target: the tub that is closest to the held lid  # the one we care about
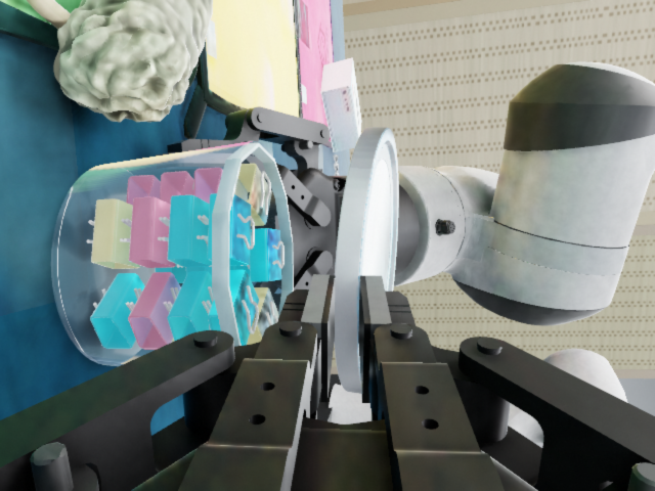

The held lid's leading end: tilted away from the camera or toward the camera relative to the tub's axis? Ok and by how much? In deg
Away, 4 deg
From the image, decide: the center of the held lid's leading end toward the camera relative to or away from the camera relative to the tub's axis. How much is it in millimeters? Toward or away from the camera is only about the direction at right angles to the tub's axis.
Toward, 1.3 mm
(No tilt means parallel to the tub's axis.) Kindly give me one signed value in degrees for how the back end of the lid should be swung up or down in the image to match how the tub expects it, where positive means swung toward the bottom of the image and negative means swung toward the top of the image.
-6°
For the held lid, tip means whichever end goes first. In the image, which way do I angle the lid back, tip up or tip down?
Tip down
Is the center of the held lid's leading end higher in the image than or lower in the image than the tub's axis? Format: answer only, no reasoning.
Lower
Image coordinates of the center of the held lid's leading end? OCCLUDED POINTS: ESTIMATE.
(363, 259)
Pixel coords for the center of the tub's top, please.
(268, 259)
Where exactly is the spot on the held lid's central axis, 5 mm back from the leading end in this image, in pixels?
(375, 260)
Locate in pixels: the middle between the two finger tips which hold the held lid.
(346, 313)
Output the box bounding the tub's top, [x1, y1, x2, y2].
[227, 143, 294, 377]
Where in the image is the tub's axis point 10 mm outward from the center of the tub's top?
(291, 259)
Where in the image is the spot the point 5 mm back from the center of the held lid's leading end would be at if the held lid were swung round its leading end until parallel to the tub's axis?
(375, 258)
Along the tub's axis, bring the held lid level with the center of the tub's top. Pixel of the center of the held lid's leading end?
(267, 261)
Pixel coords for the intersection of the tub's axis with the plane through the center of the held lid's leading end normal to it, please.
(363, 257)
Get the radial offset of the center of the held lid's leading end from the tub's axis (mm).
1.5 mm
